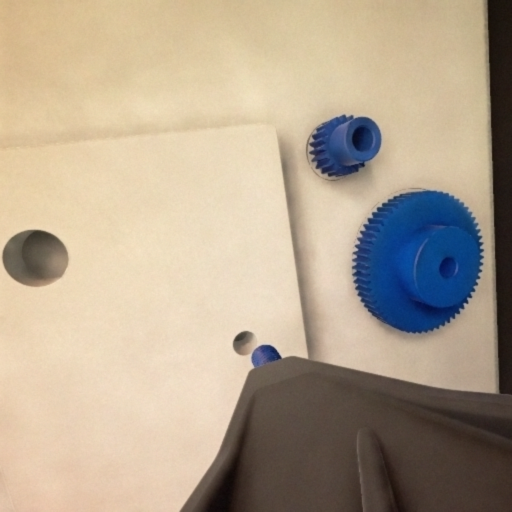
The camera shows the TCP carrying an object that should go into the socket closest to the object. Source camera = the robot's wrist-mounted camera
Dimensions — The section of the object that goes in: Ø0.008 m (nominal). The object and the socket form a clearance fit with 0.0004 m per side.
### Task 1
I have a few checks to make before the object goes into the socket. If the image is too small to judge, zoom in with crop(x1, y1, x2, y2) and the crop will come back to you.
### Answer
crop(200, 300, 310, 410)
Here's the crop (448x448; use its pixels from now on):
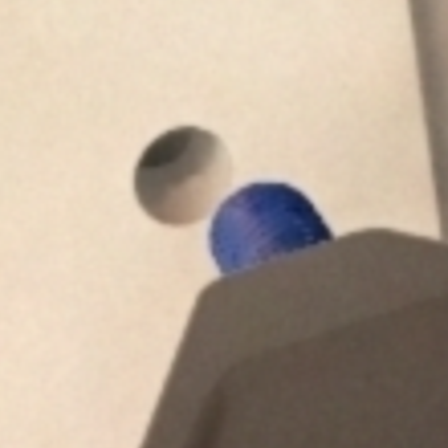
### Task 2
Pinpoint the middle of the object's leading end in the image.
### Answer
(262, 230)
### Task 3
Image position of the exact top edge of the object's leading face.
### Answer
(263, 177)
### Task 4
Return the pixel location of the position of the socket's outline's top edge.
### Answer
(185, 128)
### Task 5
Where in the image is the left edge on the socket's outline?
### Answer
(135, 183)
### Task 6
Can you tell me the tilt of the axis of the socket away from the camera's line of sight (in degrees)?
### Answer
27
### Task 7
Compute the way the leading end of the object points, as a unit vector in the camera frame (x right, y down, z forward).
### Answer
[-0.24, -0.15, 0.96]
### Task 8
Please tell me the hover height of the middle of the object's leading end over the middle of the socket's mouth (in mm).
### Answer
22
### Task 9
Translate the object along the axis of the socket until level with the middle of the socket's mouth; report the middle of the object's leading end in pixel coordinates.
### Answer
(186, 125)
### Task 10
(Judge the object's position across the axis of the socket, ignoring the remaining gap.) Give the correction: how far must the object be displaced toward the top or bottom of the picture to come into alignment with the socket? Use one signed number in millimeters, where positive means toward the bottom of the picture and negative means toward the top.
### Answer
+5 mm
